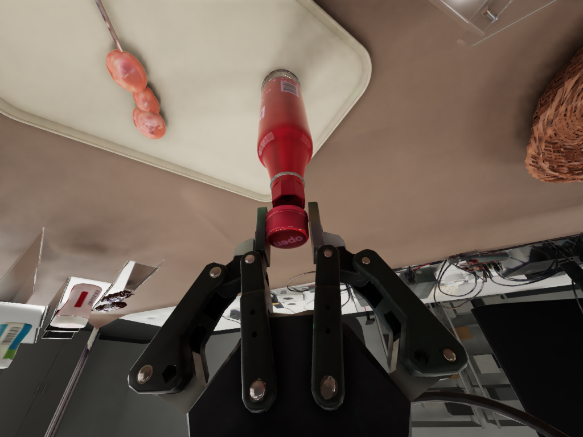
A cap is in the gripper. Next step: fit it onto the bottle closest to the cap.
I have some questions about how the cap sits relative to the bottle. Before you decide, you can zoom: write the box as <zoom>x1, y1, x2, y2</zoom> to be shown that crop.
<zoom>240, 170, 340, 270</zoom>
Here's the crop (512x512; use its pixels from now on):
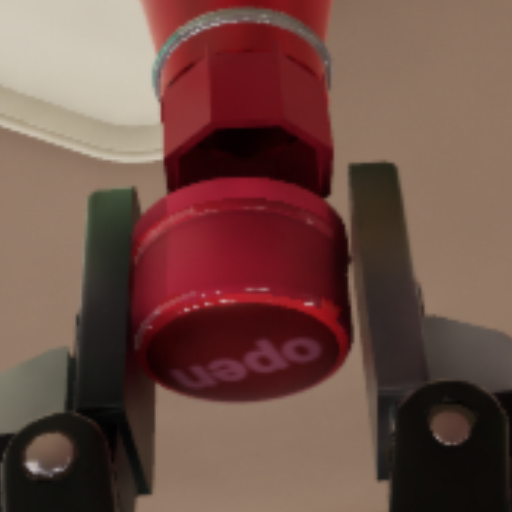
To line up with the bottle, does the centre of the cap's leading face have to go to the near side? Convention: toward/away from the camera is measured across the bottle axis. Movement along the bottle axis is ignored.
Yes
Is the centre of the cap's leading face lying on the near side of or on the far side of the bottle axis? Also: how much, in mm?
Far side, 6.0 mm
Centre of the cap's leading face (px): (239, 246)
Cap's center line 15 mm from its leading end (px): (242, 340)
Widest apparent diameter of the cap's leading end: 216 px
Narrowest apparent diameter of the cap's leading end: 129 px
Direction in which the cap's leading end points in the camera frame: [-0.04, -0.80, 0.59]
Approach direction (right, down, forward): [-0.06, -0.80, 0.60]
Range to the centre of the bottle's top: 14.5 cm
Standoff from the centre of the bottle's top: 7.1 mm
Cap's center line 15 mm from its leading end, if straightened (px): (244, 340)
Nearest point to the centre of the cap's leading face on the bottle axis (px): (252, 218)
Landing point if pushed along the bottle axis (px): (237, 206)
